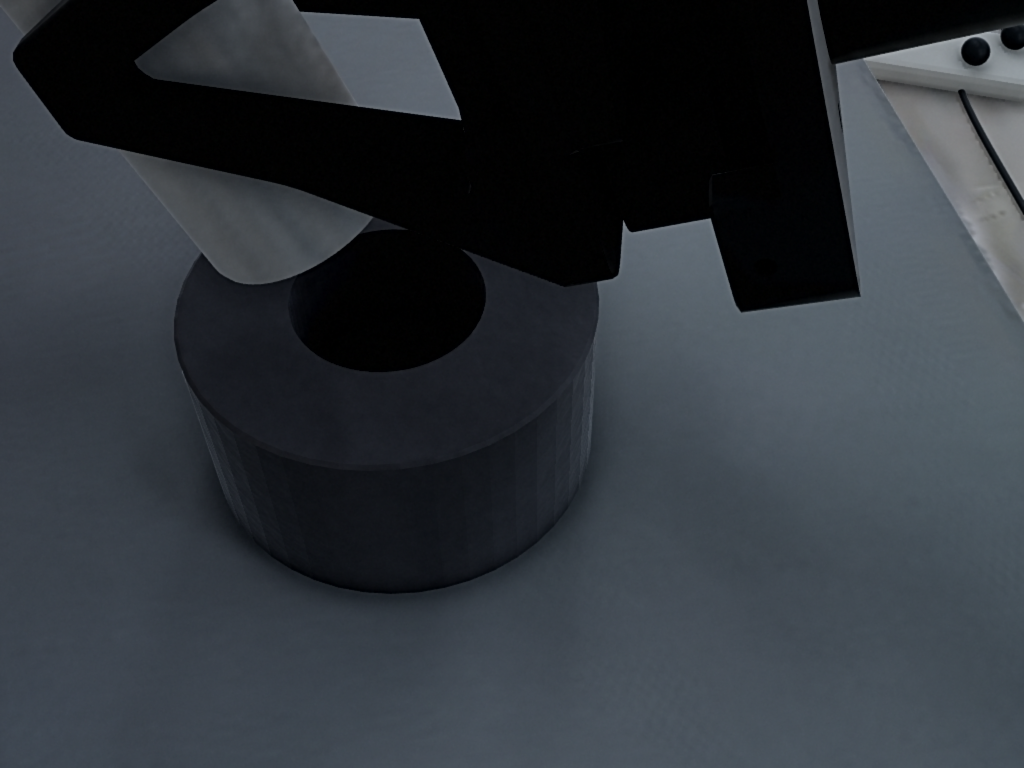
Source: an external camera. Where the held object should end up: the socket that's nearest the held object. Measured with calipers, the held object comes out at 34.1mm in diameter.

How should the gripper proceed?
Swing the held object's upper end 22 degrees right and 8 degrees towards the camera, pivoting on its bottom. Shift the held object 12 mm right and 3 mm towards the camera. Then push it straight in.
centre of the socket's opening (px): (387, 296)
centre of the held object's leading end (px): (303, 212)
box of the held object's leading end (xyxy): [215, 142, 394, 287]
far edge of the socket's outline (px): (374, 230)
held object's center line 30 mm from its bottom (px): (199, 67)
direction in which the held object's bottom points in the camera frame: [0.40, 0.63, 0.67]
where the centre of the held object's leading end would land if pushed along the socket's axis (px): (319, 293)
